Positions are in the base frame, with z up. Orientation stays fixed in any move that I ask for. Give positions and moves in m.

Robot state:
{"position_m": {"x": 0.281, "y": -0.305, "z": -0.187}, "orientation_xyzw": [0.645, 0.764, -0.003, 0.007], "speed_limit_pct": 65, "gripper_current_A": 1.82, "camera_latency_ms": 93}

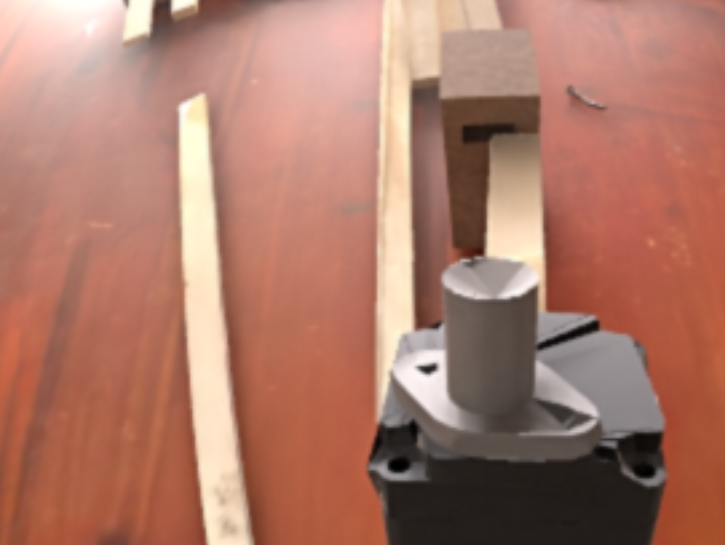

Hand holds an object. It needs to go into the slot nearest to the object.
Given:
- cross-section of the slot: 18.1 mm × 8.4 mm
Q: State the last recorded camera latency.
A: 93 ms
